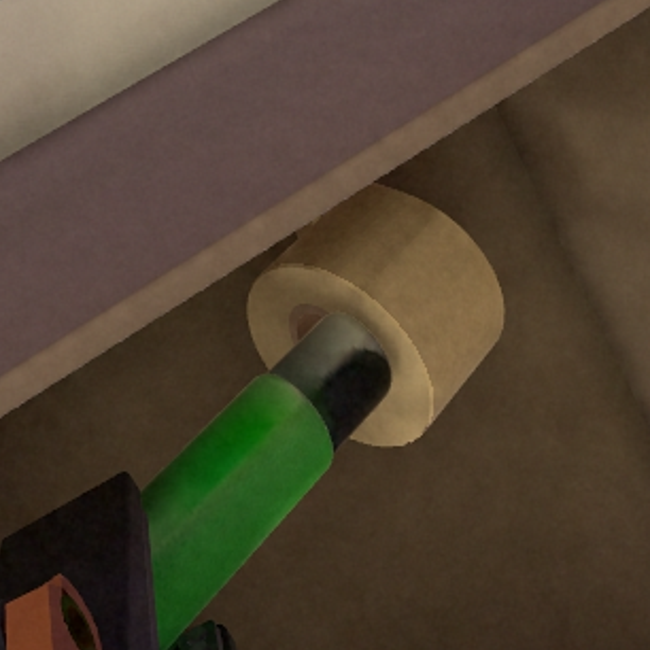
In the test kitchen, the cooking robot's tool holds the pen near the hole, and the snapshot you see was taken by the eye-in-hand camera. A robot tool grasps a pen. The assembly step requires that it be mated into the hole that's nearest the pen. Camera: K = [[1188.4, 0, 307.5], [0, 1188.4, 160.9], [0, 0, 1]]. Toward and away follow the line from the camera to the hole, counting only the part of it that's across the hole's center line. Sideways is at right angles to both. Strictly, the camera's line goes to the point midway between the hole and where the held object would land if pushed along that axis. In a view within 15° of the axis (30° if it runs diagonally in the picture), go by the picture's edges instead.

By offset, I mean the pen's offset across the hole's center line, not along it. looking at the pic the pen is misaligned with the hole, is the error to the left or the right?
to the right

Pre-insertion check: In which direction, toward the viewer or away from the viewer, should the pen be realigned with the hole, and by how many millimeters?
Away from the viewer, 11.7 mm

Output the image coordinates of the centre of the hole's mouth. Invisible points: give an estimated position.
[334, 359]

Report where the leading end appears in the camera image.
[362, 349]

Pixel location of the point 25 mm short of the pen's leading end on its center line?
[277, 437]

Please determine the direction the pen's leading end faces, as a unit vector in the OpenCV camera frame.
[0.60, -0.50, 0.62]

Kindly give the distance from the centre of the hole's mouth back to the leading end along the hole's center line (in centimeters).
0.21

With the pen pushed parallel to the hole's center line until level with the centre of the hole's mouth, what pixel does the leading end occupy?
[368, 342]

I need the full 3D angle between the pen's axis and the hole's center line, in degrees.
1
